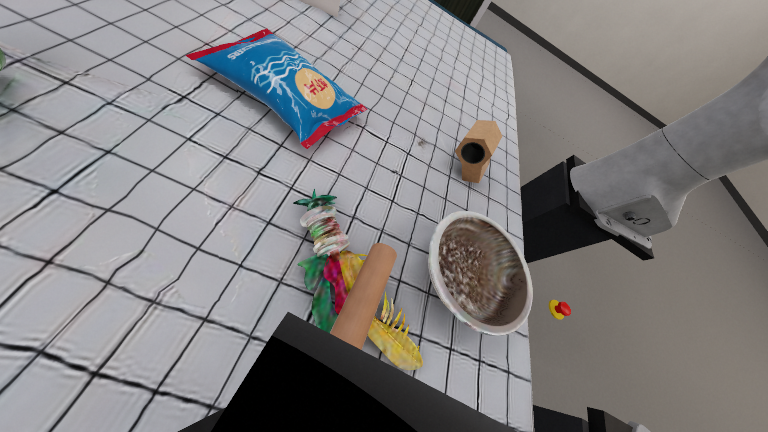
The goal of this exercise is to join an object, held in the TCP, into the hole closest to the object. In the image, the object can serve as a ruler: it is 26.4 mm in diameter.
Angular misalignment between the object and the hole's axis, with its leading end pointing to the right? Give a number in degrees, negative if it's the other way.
-11

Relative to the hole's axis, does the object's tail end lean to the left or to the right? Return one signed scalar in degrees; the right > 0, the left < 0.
11

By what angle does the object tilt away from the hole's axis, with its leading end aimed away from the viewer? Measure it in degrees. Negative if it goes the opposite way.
4

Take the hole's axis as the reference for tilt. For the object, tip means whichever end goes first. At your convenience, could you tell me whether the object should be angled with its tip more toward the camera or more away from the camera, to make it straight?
Toward
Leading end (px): (384, 251)
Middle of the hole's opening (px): (472, 153)
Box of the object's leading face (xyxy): [371, 242, 397, 259]
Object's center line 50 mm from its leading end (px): (363, 298)
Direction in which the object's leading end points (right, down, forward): [0.34, -0.69, 0.63]
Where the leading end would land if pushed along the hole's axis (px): (459, 146)
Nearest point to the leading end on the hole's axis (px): (402, 263)
